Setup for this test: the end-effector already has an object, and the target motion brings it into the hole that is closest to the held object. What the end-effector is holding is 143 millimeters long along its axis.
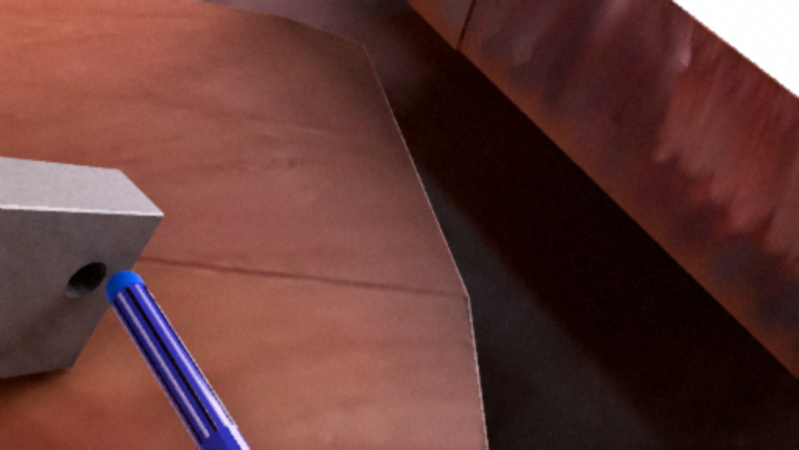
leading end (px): (119, 280)
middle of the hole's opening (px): (86, 279)
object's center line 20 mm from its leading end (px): (170, 361)
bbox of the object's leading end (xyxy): [101, 267, 137, 294]
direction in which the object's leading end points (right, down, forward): [-0.59, -0.65, 0.48]
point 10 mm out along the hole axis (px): (119, 315)
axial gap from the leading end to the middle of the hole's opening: 3 mm
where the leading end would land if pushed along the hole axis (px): (108, 268)
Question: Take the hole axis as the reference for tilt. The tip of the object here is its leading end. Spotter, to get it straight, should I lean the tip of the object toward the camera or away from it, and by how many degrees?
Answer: Toward the camera, 5°
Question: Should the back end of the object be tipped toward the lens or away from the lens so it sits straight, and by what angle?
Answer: Away from the lens, 5°
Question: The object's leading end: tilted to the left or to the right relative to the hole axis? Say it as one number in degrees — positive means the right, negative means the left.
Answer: 9
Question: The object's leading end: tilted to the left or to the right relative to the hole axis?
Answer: right
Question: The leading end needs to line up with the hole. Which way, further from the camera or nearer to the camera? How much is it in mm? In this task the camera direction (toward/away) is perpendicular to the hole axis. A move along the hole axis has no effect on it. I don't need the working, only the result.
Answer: 2 mm nearer
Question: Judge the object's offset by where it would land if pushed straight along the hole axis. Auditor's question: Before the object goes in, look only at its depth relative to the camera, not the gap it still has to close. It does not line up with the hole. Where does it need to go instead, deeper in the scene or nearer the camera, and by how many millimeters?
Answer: Nearer the camera, 2 mm
